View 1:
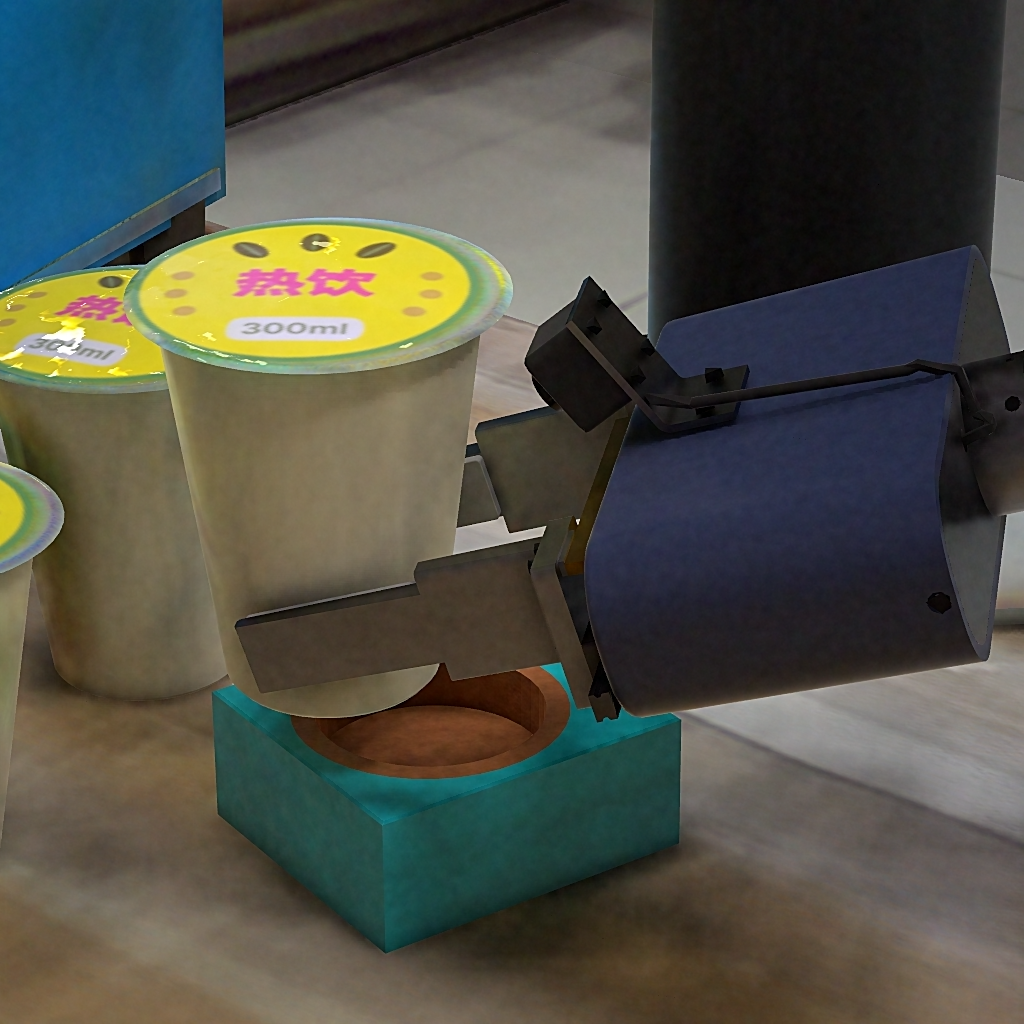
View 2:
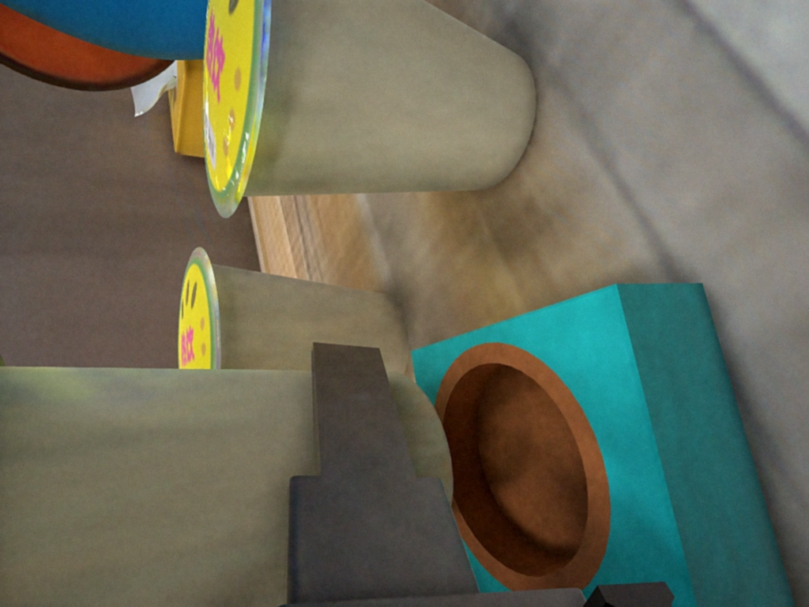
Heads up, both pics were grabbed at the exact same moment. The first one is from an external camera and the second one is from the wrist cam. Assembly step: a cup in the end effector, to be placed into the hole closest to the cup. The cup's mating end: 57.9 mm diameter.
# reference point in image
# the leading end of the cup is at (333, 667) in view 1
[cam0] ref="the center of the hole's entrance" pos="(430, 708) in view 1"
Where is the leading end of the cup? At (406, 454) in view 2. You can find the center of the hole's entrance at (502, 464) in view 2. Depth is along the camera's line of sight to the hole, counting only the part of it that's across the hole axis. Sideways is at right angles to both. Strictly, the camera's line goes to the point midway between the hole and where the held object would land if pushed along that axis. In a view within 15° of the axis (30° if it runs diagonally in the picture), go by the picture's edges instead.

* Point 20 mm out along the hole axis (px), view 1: (429, 640)
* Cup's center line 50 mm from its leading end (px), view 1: (326, 492)
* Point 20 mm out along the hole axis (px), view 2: (447, 479)
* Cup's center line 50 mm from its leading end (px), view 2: (248, 492)
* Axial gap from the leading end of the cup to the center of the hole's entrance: 17.5 mm
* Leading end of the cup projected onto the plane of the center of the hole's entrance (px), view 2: (449, 444)
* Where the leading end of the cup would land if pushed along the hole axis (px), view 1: (335, 726)

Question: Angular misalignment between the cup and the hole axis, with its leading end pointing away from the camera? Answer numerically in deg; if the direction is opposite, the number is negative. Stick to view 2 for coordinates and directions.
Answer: -1

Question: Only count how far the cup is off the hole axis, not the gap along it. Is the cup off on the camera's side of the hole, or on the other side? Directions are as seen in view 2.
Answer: the other side

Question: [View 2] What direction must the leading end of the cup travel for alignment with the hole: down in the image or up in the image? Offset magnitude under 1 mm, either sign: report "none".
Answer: Down

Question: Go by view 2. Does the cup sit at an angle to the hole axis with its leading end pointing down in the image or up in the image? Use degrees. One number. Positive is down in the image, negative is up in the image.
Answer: -1

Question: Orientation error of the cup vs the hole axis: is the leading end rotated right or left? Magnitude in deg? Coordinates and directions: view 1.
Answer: 0 degrees
